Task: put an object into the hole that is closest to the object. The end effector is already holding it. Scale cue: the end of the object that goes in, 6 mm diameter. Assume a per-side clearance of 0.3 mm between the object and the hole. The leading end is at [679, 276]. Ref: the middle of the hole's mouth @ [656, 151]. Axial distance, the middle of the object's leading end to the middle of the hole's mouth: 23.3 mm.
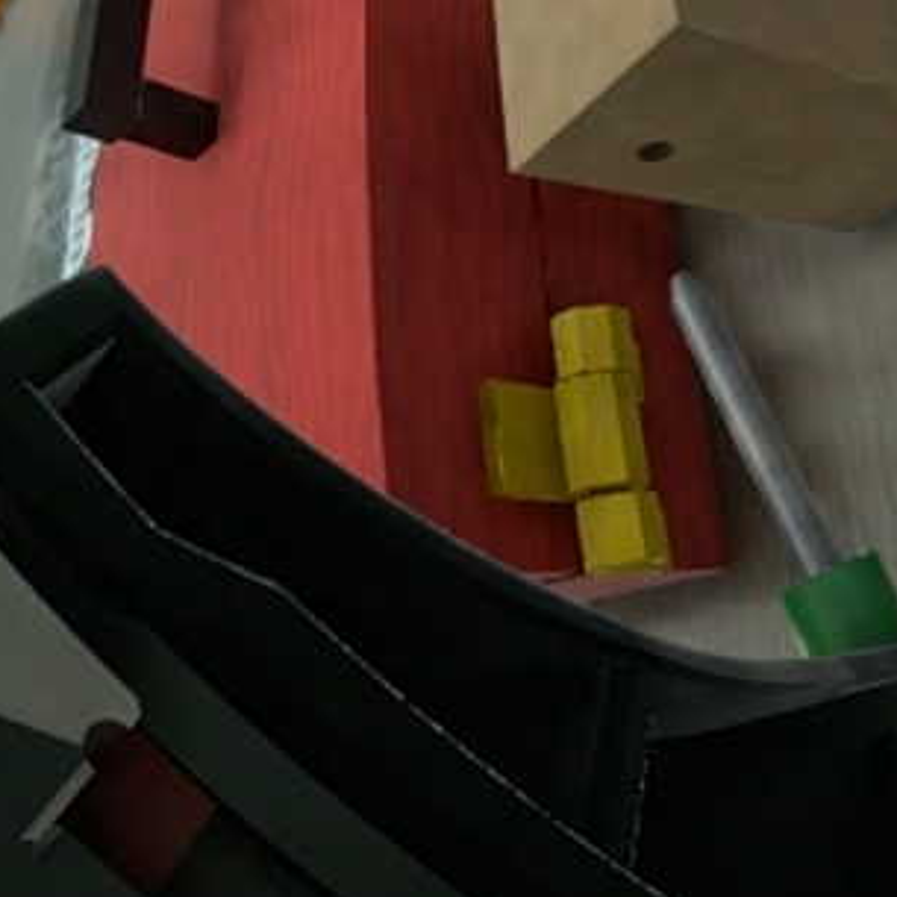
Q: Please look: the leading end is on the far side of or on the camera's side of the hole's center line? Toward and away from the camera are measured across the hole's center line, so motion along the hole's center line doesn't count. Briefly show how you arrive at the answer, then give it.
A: Leading end at [679, 276], hole at [656, 151]
Gap along the axis ≈ 23.3 mm
Pushed straight in, it lands at [654, 138]
Its miss has a component of 13.0 px towards the camera
Scale that way ≈ 2.98 px/mm
Offset = 13.0 / 2.98 = 4.4 mm
Answer: Camera's side
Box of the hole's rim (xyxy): [635, 141, 677, 161]
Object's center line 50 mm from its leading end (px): [831, 586]
